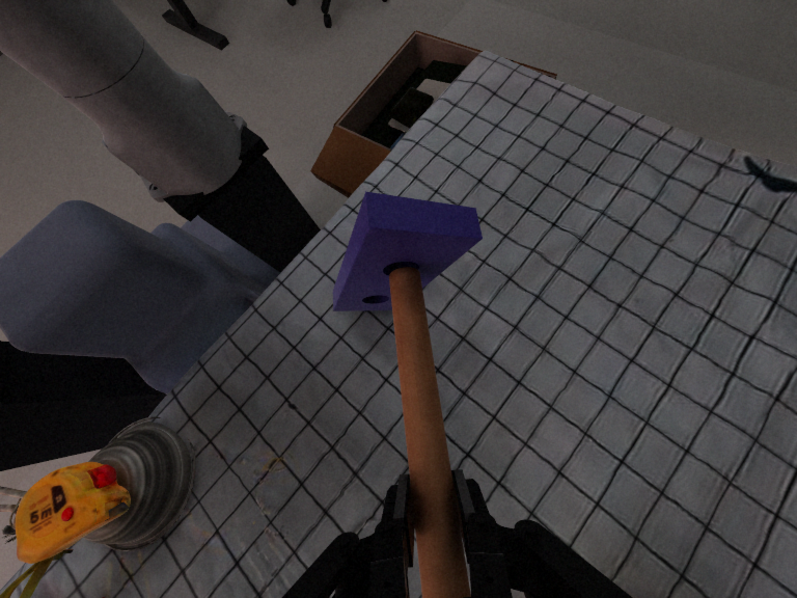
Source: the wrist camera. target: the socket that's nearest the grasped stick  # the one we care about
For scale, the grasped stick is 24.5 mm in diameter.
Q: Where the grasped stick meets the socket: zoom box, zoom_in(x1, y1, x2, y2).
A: zoom_in(310, 230, 480, 400)
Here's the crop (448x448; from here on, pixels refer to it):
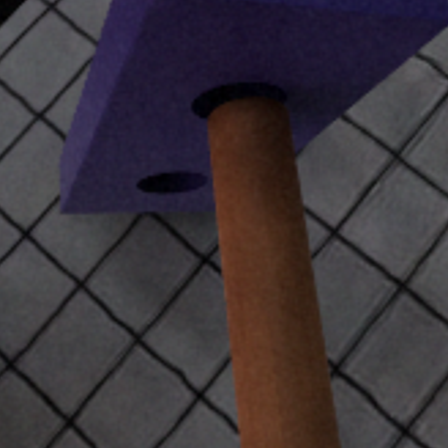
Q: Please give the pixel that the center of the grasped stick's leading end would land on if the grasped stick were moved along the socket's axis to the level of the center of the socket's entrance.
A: [245, 102]
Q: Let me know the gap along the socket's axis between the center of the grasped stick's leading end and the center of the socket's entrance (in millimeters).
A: 4.3 mm
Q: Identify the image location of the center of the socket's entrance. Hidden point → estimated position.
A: [239, 103]
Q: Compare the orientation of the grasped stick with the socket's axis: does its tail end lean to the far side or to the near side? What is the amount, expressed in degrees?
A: Near side, 6.3°
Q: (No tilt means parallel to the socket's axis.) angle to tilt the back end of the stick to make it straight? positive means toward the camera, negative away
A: -6.3°
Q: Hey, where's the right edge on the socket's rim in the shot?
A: [287, 97]
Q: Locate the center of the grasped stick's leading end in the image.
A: [247, 116]
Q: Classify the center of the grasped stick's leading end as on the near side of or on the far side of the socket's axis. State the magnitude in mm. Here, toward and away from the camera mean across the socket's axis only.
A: Far side, 0.3 mm
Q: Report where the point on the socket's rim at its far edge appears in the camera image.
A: [241, 121]
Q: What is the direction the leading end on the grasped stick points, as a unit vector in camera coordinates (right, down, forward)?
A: [-0.11, -0.91, 0.39]
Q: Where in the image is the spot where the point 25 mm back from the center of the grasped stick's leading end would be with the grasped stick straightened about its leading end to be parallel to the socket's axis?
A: [257, 197]
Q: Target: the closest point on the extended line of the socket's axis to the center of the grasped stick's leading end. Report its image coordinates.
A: [240, 116]
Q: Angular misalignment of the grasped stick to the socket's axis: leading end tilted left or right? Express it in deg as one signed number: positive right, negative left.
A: -0.4
